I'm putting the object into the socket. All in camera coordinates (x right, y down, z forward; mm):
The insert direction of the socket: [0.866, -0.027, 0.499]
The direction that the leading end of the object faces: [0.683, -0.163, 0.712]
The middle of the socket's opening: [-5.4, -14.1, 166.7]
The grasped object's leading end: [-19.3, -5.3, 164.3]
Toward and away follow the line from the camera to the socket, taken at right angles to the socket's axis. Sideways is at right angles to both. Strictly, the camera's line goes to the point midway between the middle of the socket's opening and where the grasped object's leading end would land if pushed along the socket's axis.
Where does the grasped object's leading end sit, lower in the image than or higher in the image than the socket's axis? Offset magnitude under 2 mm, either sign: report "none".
lower

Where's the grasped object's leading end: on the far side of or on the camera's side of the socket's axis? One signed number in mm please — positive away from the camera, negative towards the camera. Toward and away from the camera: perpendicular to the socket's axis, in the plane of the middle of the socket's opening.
4.4

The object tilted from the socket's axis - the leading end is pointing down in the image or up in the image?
up

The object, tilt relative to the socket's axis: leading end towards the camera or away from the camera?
away
